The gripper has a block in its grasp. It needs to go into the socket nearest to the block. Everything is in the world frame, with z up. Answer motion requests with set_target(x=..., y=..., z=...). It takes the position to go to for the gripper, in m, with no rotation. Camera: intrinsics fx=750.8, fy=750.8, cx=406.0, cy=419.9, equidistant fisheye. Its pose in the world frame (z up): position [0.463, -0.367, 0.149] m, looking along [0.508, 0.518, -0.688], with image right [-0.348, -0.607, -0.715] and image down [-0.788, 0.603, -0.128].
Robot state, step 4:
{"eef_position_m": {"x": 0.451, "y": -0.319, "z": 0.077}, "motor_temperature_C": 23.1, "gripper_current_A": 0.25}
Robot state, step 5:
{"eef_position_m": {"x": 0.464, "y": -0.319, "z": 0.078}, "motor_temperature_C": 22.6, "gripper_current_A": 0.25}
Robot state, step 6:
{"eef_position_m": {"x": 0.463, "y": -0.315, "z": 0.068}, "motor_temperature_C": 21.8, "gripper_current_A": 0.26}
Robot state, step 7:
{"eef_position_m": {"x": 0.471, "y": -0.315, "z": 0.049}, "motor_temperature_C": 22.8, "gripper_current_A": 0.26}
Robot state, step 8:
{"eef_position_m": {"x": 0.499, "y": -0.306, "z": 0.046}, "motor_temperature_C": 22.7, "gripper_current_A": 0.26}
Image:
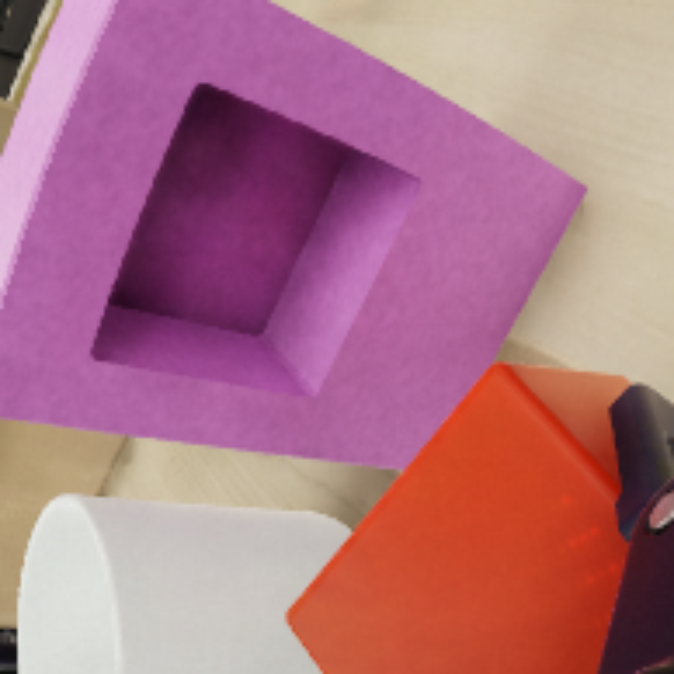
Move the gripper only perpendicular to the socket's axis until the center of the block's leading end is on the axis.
set_target(x=0.503, y=-0.316, z=0.064)
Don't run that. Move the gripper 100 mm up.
set_target(x=0.499, y=-0.306, z=0.146)
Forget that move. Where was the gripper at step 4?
{"x": 0.451, "y": -0.319, "z": 0.077}
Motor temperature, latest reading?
22.7 C
